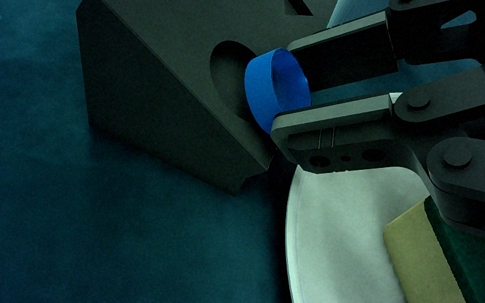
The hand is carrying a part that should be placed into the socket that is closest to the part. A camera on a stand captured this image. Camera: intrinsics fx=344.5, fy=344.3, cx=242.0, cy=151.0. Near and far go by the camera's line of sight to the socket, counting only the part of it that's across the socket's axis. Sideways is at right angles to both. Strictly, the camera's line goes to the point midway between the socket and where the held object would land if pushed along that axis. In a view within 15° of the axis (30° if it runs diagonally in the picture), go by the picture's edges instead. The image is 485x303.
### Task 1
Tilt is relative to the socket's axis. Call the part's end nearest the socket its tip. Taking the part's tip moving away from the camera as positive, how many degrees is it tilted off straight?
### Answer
-6°
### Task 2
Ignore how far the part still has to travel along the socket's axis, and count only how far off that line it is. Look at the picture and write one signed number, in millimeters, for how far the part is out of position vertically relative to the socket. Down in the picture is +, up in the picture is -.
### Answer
+9.4 mm
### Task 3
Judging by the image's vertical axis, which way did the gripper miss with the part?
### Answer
Down
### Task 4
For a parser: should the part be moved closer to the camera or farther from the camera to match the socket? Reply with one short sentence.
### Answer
It should be moved closer to the camera.
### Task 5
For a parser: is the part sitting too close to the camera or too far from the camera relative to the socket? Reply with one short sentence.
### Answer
It is too far from the camera.
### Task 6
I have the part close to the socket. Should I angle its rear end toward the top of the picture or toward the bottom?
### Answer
Top
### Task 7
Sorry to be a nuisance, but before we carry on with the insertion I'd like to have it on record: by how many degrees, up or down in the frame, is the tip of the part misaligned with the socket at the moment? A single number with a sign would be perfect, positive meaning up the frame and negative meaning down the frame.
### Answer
+9°
